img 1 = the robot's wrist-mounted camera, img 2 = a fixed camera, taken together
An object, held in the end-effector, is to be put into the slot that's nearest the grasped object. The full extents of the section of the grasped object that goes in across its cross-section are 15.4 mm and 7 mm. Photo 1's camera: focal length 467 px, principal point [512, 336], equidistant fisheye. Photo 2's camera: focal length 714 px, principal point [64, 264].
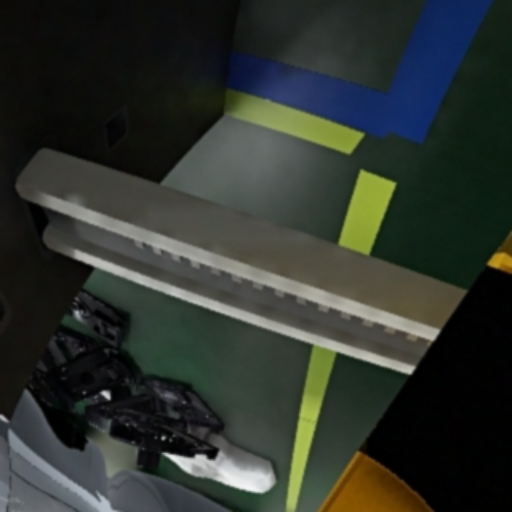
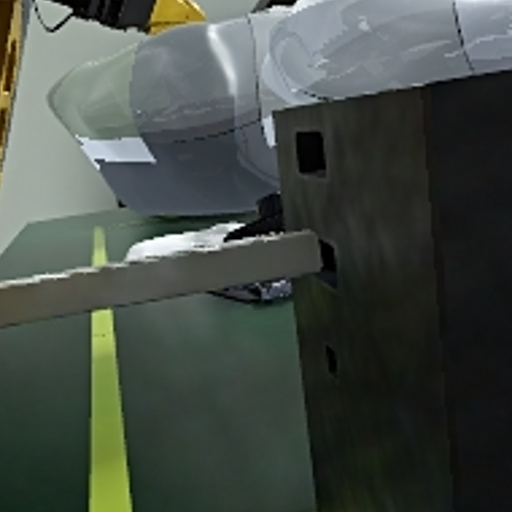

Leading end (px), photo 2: [310, 249]
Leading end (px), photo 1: [40, 198]
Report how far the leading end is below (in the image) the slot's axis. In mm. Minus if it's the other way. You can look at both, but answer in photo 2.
-2.2
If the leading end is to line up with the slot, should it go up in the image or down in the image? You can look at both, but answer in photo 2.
Down
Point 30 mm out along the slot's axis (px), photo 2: [150, 286]
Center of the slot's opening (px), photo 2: [321, 260]
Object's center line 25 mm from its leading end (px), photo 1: [178, 248]
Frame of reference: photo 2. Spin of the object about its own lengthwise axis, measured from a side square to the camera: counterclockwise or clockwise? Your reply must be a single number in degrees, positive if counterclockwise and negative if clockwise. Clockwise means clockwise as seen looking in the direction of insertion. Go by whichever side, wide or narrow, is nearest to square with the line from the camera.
-4
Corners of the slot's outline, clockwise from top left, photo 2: [305, 233], [334, 245], [338, 290], [309, 273]
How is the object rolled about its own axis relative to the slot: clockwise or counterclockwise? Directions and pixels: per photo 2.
Counterclockwise
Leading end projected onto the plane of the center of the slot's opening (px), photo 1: [28, 194]
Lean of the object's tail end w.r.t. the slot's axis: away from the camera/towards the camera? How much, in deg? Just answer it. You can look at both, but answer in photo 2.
1 degree away
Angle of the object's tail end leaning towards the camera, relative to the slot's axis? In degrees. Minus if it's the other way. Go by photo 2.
-1
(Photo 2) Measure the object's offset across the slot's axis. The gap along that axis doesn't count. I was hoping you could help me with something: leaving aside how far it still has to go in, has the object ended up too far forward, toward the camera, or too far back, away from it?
forward
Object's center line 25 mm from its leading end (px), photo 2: [163, 275]
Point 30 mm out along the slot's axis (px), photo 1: [202, 259]
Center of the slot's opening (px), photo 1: [47, 200]
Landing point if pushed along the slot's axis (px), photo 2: [326, 246]
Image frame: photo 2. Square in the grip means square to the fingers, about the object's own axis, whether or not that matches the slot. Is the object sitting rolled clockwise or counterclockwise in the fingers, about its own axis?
Counterclockwise
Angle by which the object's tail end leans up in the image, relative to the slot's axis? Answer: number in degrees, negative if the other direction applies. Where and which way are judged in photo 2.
-1
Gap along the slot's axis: 2.8 mm
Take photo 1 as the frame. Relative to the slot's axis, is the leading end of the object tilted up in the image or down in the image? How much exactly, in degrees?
1 degree down
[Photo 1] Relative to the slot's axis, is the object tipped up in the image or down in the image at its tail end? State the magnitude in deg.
1 degree up
